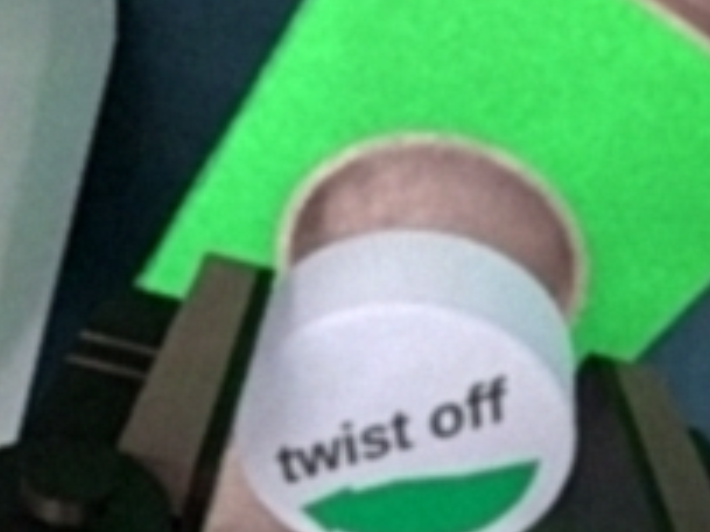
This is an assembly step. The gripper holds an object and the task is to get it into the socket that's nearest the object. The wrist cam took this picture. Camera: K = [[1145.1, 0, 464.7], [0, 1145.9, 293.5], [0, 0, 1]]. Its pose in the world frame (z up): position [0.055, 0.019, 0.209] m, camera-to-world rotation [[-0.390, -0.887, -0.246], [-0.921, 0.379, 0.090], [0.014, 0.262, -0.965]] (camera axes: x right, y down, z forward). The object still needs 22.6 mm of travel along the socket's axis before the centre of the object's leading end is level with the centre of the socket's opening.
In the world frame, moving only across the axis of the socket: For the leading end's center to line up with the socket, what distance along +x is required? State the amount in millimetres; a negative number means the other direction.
-3

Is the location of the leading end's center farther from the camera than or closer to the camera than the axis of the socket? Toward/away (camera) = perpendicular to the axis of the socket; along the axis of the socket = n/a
closer

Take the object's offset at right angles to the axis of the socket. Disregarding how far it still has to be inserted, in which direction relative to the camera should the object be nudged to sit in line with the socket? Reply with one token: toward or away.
away

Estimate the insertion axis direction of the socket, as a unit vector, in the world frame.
[0.28, -0.23, -0.93]

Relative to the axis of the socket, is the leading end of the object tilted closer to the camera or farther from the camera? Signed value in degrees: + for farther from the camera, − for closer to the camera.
2.6

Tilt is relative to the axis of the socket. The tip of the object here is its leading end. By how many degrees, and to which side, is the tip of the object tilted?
4.3° to the left

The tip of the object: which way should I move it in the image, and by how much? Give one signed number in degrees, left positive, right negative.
-4.3°

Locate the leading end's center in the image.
(410, 368)

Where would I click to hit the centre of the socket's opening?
(430, 272)

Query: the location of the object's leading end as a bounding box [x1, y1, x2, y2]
[249, 229, 571, 487]

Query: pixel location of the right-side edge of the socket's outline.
(570, 300)

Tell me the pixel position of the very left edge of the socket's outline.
(289, 244)

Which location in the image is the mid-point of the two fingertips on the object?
(407, 425)

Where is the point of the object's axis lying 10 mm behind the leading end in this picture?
(406, 432)

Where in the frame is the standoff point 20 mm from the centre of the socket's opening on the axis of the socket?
(409, 379)

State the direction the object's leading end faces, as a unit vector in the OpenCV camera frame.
[0.00, -0.55, 0.83]

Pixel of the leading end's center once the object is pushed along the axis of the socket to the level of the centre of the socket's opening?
(434, 247)
